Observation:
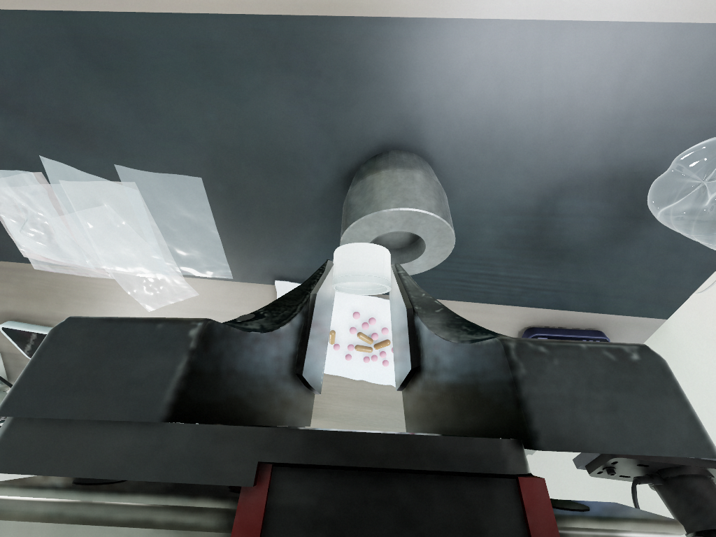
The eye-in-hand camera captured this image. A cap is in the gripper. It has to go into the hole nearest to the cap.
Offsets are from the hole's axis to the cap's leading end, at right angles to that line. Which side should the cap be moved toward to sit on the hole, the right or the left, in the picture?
right

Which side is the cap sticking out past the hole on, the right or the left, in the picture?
left

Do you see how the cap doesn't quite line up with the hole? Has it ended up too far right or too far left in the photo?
It's ended up too far left.

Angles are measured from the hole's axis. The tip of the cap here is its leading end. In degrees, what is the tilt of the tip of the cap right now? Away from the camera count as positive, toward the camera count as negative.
-14°

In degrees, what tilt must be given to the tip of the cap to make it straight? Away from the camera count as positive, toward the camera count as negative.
+14°

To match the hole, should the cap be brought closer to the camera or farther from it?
Farther

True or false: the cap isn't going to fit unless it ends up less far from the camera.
False
